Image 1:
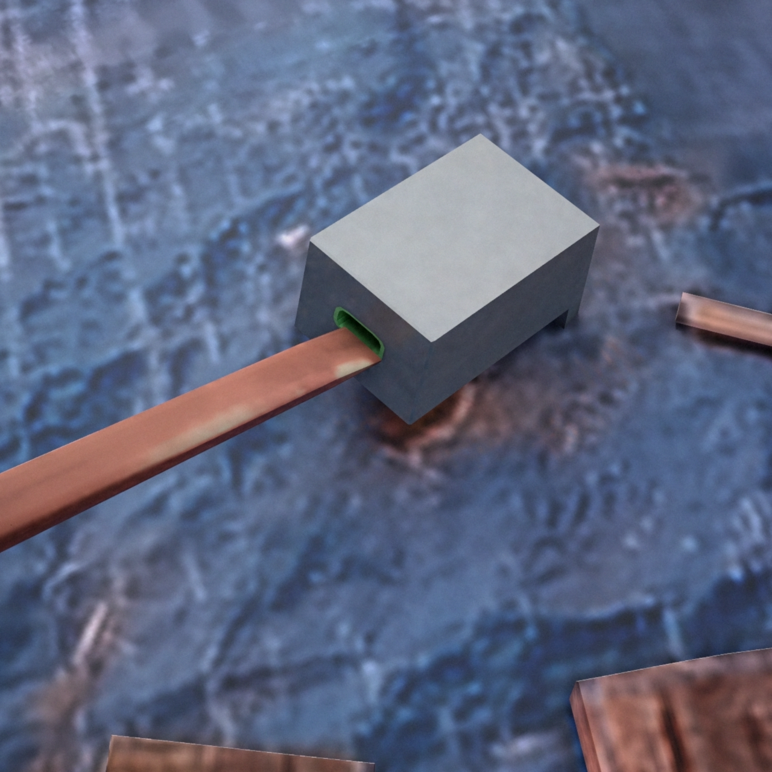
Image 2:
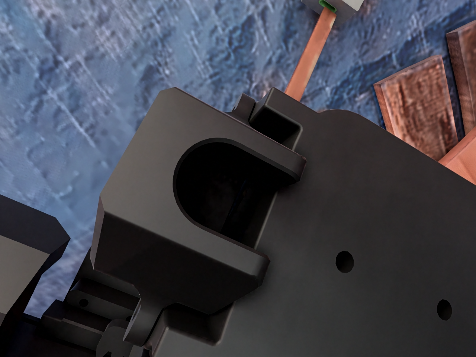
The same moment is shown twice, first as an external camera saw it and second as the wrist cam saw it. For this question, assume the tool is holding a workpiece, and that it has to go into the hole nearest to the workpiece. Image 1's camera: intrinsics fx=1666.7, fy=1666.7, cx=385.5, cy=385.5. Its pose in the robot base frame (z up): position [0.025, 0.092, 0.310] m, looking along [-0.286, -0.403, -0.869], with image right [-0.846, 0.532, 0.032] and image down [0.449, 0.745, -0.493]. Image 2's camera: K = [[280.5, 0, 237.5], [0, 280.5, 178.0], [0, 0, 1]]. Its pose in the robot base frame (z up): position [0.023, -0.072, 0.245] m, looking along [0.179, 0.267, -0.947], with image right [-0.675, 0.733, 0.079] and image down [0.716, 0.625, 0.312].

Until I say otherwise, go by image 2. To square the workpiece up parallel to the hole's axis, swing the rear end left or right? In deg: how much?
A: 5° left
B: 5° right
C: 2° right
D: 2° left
D

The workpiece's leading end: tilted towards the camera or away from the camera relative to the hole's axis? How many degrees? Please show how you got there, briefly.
If it were straight, the workpiece would be seen about 57° from end-on
It's seen about 43° from end-on
Its rear end leans 57 - 43 = 14° towards the camera, so its leading end points away from the camera
So: Away, 14°

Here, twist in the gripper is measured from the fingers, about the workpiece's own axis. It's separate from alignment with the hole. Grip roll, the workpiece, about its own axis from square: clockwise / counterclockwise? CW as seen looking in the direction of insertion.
Clockwise

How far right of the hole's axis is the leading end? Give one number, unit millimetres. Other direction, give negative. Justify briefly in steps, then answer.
Leading end at (330, 11), hole at (327, 6)
Gap along the axis ≈ 2.4 mm
Pushed straight in, it lands at (332, 7)
Its miss has a component of 5.0 px right
Scale that way ≈ 1.46 px/mm
Offset = 5.0 / 1.46 = 3.4 mm
So: 3.4

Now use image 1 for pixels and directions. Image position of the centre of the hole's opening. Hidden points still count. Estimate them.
(358, 333)

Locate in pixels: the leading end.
(362, 344)

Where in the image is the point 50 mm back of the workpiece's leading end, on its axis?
(177, 429)

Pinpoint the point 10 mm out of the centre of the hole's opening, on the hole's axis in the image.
(322, 357)

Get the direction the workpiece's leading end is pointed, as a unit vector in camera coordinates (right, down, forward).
[0.63, -0.31, 0.71]

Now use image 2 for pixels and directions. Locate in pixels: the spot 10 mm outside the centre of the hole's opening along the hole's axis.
(320, 19)

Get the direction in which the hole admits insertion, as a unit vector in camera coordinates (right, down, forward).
[0.47, -0.88, -0.03]

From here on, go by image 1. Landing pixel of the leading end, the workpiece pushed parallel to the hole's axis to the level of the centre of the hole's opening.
(371, 338)

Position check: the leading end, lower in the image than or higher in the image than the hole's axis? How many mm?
Lower, 2.2 mm

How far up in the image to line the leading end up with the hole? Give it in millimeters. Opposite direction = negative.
2.2
